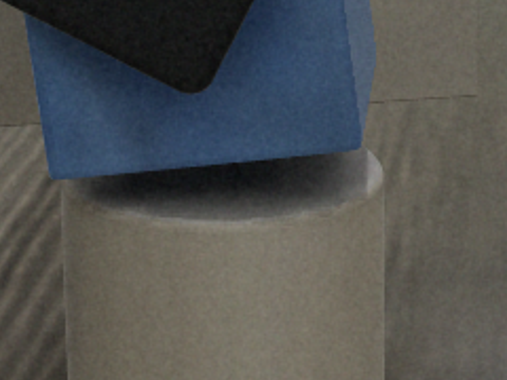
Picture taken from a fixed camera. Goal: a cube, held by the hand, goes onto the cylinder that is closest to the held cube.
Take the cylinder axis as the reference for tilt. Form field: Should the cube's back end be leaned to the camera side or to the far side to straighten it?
The back end should be leaned 2.4° to the camera side.
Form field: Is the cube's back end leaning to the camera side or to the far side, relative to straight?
The back end leans 2.4° to the far side.
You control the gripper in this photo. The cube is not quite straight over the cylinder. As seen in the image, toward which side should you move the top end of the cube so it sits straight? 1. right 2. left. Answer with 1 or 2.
1
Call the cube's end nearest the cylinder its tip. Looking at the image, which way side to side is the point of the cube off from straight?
Right
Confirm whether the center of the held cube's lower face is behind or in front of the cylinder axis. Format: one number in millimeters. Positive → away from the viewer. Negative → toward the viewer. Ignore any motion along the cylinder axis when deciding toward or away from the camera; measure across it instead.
0.7
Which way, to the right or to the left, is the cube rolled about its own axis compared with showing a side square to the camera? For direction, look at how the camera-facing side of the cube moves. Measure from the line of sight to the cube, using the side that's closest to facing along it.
left
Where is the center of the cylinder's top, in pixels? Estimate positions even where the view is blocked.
(222, 162)
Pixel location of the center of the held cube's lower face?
(224, 117)
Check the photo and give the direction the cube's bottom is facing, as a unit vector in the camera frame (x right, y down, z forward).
[0.13, 0.98, 0.15]
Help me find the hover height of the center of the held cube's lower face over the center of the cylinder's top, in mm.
4.1 mm
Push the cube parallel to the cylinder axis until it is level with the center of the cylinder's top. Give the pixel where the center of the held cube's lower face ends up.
(224, 160)
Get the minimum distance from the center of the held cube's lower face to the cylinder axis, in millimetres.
0.7 mm
